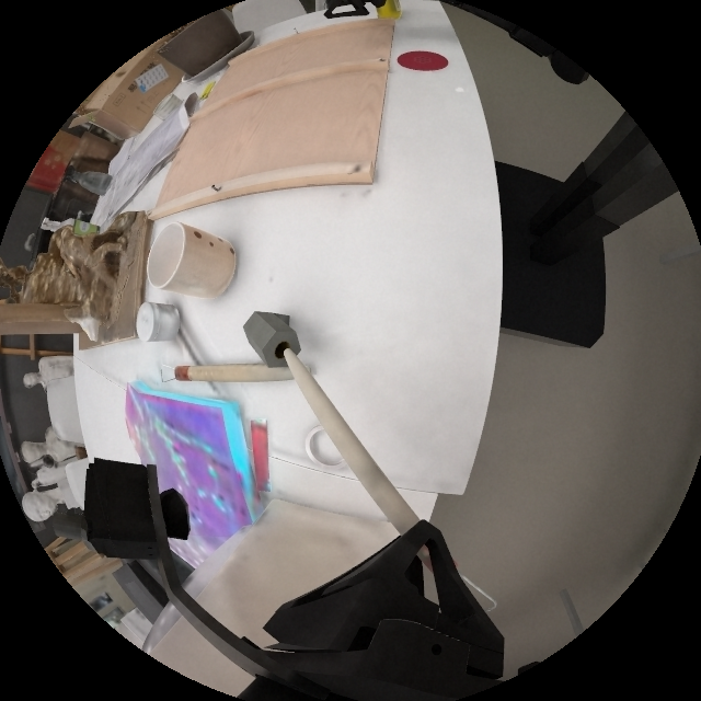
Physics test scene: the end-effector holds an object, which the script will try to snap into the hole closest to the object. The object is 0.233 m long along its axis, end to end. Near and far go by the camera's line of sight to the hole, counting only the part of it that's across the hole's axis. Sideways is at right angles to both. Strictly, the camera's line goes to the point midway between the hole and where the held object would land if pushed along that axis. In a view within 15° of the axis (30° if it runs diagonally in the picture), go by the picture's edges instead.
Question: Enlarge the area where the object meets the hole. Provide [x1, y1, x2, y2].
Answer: [240, 300, 350, 410]
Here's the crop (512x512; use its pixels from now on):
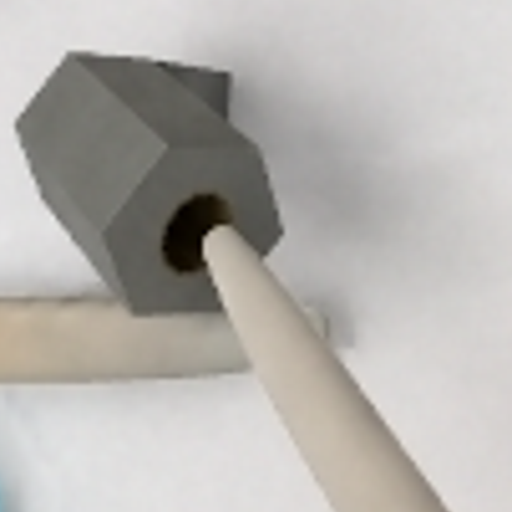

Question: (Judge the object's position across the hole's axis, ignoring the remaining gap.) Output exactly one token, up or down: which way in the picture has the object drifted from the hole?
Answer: up

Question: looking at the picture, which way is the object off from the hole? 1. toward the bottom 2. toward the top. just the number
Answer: 2
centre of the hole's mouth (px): [196, 233]
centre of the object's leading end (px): [216, 237]
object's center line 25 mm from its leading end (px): [273, 329]
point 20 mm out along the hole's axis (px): [245, 283]
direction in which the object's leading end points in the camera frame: [-0.54, -0.60, 0.59]
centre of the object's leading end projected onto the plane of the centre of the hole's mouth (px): [200, 221]
